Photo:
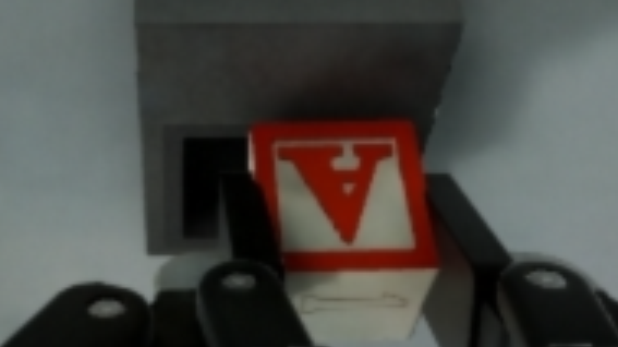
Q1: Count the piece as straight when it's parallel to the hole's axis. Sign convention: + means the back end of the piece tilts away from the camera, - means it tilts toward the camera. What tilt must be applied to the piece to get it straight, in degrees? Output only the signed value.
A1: -5
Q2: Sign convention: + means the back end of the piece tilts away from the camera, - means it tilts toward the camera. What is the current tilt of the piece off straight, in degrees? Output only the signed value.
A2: +5
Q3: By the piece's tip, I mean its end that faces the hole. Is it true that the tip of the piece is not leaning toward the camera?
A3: No
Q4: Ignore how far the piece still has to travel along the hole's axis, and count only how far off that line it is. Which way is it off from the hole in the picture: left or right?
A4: Right
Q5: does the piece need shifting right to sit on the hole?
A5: no
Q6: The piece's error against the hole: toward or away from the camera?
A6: Toward
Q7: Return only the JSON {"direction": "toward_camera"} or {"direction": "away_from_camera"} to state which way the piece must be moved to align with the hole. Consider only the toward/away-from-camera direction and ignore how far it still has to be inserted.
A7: {"direction": "away_from_camera"}
